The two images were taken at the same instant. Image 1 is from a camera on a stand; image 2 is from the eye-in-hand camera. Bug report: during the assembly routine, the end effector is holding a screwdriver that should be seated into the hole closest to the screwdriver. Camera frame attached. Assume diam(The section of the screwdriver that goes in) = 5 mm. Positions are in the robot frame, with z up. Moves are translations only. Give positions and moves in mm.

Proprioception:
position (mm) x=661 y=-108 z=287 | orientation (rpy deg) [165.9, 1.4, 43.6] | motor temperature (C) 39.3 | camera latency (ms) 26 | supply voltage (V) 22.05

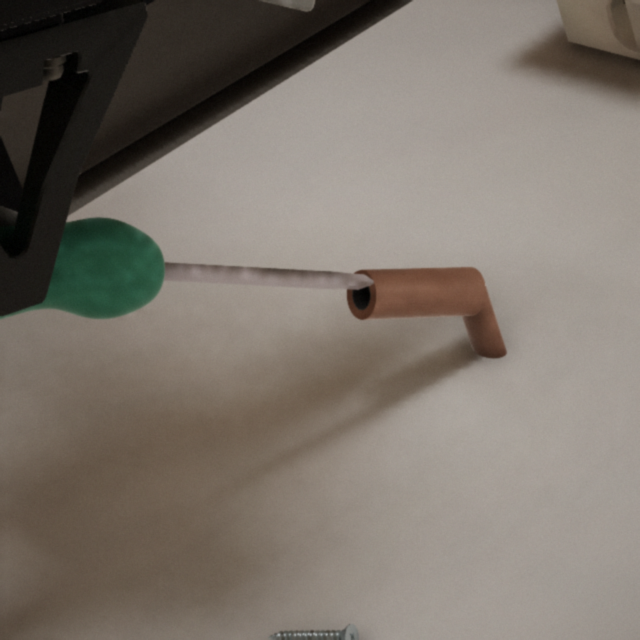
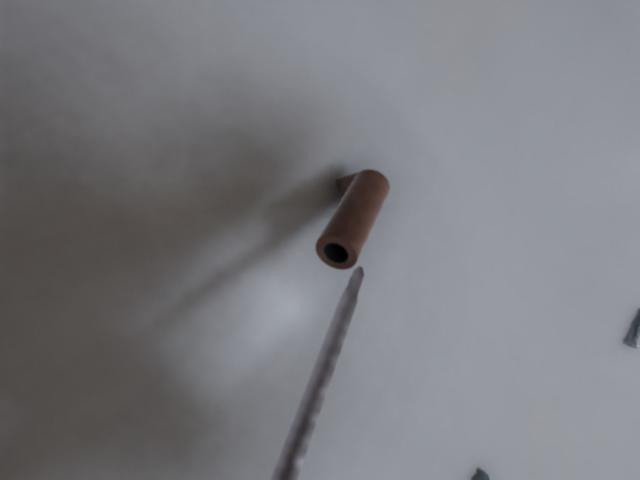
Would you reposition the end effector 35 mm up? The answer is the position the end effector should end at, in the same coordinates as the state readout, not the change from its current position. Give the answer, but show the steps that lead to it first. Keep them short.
Now at x=661 y=-108 z=287
Move by x=0 y=0 z=35
x: 661 + 0 = 661
y: -108 + 0 = -108
z: 287 + 35 = 322
Answer: x=661 y=-108 z=322
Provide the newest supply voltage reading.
22.05 V
